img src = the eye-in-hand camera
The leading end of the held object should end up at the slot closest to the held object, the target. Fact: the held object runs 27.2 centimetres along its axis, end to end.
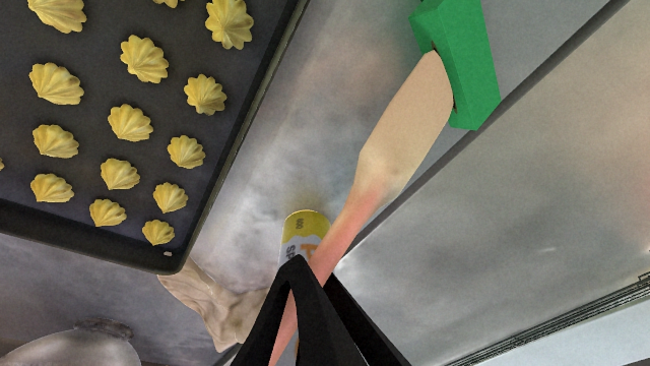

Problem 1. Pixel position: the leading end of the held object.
[446, 75]
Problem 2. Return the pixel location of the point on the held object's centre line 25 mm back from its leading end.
[428, 103]
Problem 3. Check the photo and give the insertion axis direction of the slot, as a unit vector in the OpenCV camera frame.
[0.67, -0.74, 0.10]
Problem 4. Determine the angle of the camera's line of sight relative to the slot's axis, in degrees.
51
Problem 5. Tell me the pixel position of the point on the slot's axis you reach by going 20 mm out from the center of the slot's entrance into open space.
[427, 101]
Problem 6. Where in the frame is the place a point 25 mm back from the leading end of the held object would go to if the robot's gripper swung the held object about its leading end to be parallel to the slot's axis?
[422, 103]
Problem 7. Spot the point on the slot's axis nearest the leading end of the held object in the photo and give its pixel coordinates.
[440, 86]
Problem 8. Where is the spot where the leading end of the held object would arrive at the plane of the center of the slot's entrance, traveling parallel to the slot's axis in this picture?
[451, 70]
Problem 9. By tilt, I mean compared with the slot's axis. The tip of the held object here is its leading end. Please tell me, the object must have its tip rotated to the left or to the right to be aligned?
To the right.
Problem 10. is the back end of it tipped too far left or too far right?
right
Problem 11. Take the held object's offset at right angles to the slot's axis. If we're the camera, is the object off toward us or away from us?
toward us
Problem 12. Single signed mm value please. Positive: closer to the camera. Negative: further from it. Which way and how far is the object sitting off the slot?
10.6
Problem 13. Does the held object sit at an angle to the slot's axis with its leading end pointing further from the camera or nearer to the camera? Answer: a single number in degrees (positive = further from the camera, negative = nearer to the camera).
7
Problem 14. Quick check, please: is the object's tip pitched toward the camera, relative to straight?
No
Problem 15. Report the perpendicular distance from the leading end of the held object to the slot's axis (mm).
10.7
